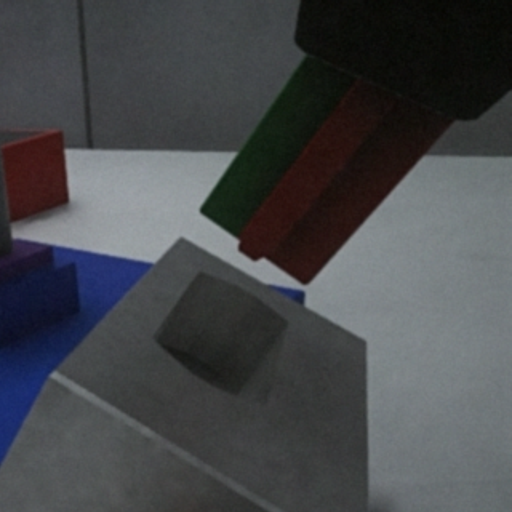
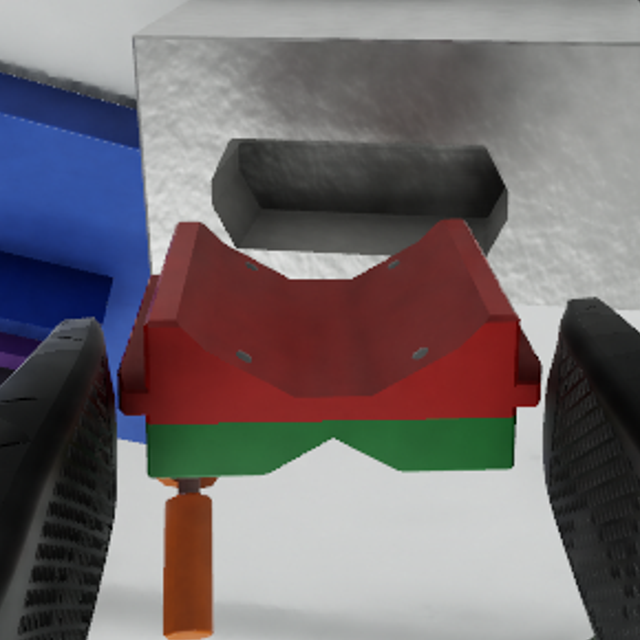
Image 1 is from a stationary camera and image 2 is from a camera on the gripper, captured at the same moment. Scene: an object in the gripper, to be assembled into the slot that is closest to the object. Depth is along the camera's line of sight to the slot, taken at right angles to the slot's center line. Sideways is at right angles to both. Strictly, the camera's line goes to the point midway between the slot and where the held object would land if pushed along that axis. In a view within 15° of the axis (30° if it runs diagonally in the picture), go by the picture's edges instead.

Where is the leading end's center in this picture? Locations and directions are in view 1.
(285, 200)
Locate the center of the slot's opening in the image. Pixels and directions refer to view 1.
(228, 329)
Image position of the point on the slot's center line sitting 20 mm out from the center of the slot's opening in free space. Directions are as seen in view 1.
(293, 230)
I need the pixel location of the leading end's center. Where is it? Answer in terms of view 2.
(321, 281)
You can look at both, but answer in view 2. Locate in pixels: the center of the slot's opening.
(356, 199)
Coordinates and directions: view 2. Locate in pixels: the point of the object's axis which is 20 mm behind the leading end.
(327, 339)
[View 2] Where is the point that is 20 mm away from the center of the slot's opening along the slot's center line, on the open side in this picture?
(335, 249)
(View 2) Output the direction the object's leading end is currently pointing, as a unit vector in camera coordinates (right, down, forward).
[-0.07, -0.17, 0.98]
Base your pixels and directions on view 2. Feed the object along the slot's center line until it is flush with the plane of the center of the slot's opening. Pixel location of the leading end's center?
(347, 219)
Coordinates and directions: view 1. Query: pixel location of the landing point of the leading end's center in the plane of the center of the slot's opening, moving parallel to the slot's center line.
(211, 315)
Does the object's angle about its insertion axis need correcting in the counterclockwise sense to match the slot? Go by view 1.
Yes.
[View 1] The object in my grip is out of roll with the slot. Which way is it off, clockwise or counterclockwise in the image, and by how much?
Clockwise, by 1.8°.
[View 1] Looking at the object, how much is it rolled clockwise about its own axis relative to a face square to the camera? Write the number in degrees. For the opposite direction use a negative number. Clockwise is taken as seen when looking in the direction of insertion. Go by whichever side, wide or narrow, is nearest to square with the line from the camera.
-1.0
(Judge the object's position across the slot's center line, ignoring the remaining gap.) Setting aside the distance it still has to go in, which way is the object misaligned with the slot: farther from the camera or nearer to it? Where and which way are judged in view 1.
Farther
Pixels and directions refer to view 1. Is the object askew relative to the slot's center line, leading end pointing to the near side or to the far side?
far side
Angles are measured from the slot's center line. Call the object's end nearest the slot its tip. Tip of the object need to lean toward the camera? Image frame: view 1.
Yes
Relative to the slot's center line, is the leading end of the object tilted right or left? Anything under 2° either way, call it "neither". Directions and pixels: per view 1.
left
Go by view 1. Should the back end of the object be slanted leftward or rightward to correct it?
It should be slanted leftward.
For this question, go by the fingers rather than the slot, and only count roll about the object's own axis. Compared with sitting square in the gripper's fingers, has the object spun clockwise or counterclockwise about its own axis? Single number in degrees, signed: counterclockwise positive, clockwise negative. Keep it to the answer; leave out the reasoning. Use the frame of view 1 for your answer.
-1.2
